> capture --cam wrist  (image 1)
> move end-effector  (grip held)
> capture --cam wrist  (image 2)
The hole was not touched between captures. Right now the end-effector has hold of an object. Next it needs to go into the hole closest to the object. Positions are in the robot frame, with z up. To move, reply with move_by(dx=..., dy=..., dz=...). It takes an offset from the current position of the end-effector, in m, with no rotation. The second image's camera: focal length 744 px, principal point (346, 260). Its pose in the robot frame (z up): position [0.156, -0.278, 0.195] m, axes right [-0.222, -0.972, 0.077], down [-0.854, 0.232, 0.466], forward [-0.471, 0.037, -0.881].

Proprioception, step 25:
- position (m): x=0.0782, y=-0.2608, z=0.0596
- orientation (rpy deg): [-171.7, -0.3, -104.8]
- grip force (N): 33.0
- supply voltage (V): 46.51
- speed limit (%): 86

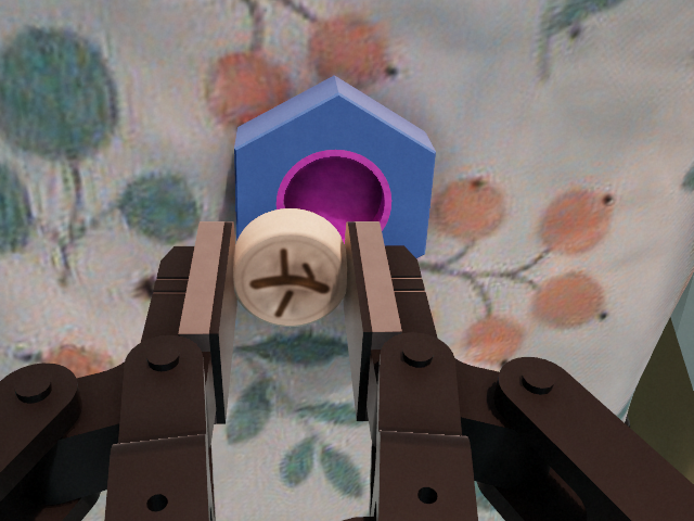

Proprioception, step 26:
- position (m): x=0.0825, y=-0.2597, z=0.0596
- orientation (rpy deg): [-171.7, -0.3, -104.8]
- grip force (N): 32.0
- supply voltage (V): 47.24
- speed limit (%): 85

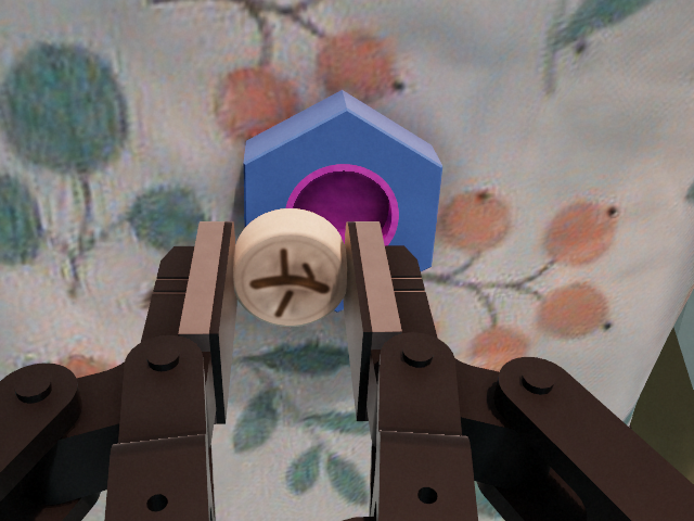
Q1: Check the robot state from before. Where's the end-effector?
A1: x=0.0825, y=-0.2597, z=0.0596
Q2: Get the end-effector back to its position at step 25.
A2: move_by(dx=-0.0043, dy=-0.0011, dz=0.0000)
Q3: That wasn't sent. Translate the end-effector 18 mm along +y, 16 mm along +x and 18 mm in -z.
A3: move_by(dx=0.0160, dy=0.0180, dz=-0.0180)
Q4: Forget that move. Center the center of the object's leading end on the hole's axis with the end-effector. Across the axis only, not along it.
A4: move_by(dx=-0.0086, dy=-0.0120, dz=0.0000)
